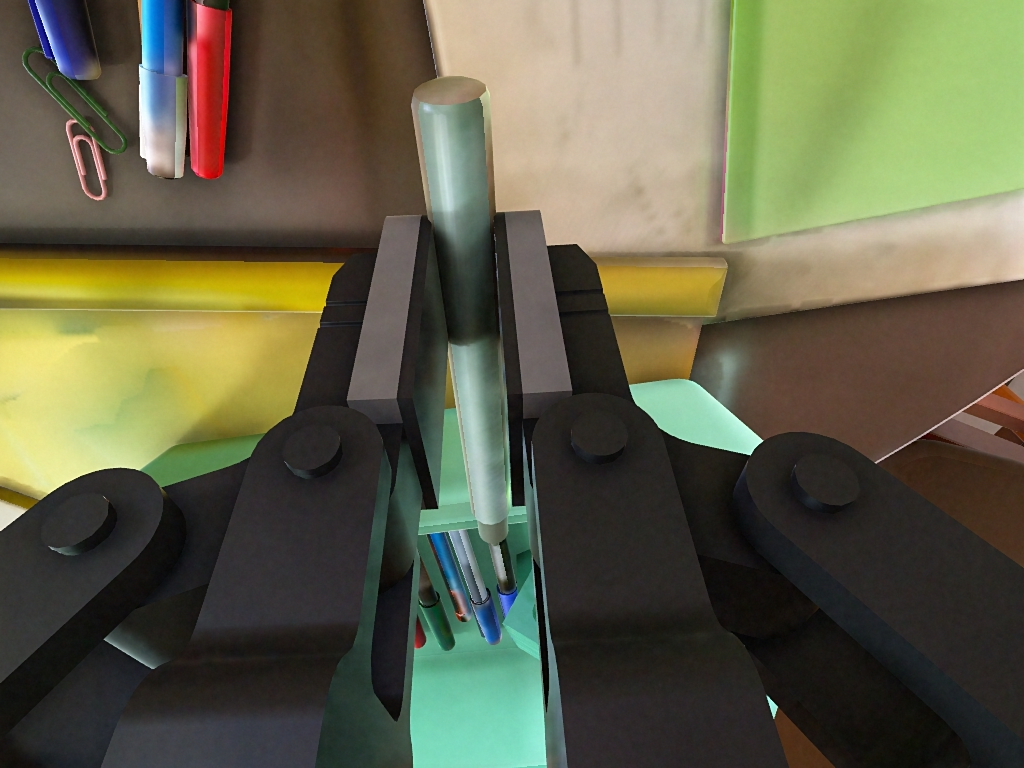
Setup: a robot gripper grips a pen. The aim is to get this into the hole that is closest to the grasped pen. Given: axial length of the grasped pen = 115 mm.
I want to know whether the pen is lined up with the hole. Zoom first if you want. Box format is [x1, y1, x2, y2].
[370, 440, 610, 680]
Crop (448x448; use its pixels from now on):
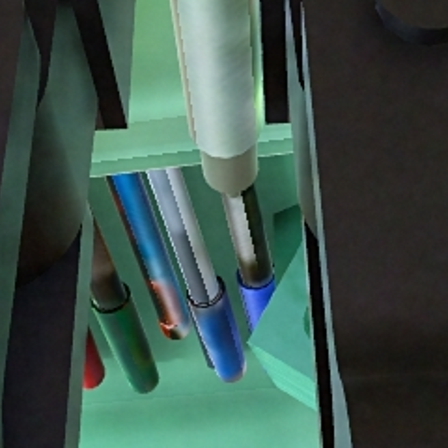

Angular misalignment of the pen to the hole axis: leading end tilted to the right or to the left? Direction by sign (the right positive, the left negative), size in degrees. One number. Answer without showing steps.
-7

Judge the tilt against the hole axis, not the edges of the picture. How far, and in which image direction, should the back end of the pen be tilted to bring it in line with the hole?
7° to the left

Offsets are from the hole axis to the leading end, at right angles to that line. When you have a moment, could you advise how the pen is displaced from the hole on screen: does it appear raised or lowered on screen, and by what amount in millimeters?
Lowered, 3.6 mm

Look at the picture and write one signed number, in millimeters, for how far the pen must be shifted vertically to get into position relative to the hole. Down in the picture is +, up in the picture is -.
-3.6 mm

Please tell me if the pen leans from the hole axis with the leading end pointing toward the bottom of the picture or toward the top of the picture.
down

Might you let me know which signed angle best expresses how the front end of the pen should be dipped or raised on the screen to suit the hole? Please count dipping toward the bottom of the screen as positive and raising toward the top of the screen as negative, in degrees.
-7°
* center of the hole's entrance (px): (327, 320)
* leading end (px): (233, 194)
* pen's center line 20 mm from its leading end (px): (225, 120)
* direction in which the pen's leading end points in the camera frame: [0.02, 0.68, 0.73]

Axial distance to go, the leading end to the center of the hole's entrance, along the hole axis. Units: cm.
Hard to tell when looking along the axis: about 8.30 to 10.80 cm. A look from the side would help.
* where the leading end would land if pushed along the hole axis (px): (304, 338)
